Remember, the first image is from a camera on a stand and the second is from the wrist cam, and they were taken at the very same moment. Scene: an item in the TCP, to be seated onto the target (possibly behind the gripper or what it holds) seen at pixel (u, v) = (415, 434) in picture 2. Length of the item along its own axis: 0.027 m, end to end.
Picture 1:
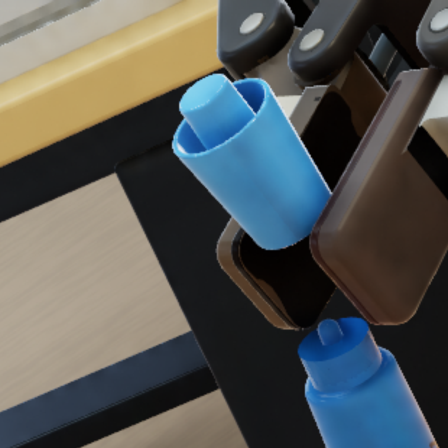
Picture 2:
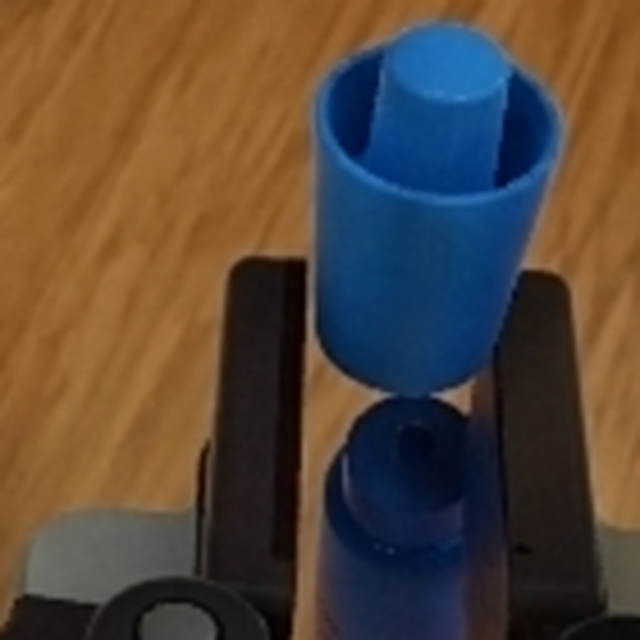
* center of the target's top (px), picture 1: (325, 322)
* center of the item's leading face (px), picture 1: (294, 218)
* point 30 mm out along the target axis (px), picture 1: (255, 167)
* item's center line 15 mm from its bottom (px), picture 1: (244, 150)
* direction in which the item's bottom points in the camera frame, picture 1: [0.54, 0.68, 0.50]
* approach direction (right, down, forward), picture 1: [0.39, 0.81, 0.45]
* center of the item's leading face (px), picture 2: (404, 330)
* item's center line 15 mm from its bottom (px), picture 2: (426, 190)
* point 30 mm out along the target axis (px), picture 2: (434, 237)
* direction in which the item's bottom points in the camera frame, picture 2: [-0.07, 0.67, 0.73]
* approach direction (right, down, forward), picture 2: [0.00, 0.52, 0.85]
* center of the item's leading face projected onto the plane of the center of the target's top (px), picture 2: (395, 448)
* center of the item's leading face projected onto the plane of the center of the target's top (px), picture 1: (338, 317)
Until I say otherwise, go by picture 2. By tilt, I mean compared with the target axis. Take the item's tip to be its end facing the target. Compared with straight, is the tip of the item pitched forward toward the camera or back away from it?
The tip is pitched forward toward the camera.
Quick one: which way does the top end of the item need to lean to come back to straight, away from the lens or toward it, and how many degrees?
Toward the lens, 11°
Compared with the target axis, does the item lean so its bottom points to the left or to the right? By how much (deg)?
3° left
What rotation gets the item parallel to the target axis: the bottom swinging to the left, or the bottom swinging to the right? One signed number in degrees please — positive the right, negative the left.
3
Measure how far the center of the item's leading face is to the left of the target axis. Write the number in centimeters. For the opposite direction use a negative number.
0.17
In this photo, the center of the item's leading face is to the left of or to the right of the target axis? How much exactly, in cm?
0.17 cm left
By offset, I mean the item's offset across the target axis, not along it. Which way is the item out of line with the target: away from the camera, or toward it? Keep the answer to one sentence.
It is out of line toward the camera.
